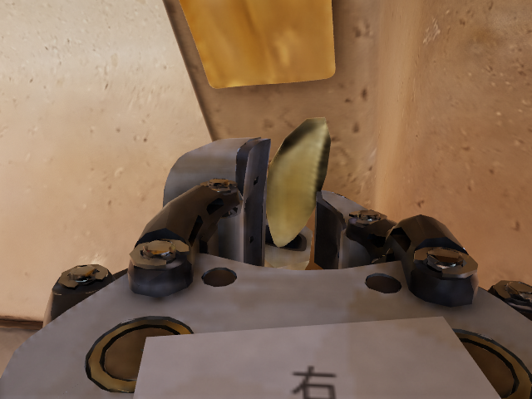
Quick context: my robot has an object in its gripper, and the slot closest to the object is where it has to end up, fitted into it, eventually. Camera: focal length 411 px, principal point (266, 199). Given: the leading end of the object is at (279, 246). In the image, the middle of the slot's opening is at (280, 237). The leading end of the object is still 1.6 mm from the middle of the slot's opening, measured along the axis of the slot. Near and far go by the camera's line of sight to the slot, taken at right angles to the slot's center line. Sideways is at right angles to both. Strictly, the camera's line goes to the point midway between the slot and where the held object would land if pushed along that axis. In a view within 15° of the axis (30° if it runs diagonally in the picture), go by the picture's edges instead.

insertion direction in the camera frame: [-0.20, 0.62, 0.76]
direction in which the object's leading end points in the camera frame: [-0.16, 0.71, 0.69]
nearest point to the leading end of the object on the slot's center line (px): (281, 235)
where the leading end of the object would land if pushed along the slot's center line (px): (278, 248)

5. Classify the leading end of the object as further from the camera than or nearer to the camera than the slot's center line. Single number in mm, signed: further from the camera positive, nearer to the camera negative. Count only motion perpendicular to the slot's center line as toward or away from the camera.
-5

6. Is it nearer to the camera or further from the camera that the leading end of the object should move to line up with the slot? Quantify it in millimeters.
further, 5 mm

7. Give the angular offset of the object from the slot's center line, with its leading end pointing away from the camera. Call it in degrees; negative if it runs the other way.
-5
